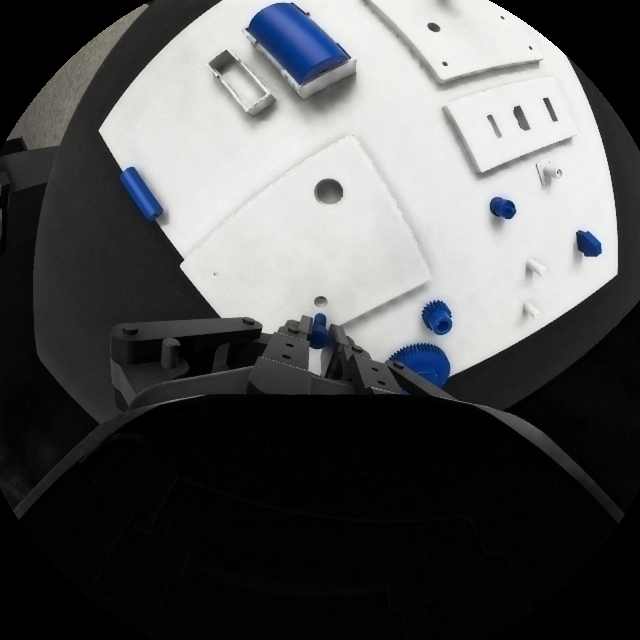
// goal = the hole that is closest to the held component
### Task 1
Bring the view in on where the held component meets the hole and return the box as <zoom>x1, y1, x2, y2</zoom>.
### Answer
<zoom>250, 270, 350, 370</zoom>
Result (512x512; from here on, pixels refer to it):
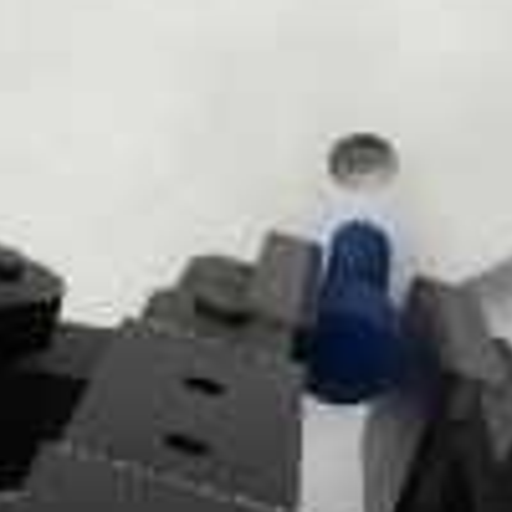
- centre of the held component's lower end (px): (361, 248)
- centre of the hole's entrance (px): (363, 165)
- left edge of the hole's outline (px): (329, 159)
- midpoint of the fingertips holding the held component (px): (343, 358)
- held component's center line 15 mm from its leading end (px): (351, 304)
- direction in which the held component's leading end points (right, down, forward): [0.08, -0.46, 0.89]
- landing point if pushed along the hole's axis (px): (366, 215)
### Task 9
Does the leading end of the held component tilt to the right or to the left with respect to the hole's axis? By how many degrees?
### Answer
0 degrees
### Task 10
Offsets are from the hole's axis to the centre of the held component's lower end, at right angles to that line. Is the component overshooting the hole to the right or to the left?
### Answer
right
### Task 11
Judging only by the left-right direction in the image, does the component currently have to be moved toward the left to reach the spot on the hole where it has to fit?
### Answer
Yes
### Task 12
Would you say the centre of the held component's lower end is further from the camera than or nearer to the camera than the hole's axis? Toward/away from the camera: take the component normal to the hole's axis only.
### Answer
further
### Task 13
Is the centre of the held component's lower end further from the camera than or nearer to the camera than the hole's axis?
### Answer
further
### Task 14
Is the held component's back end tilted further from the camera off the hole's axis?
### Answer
no
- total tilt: 4 degrees
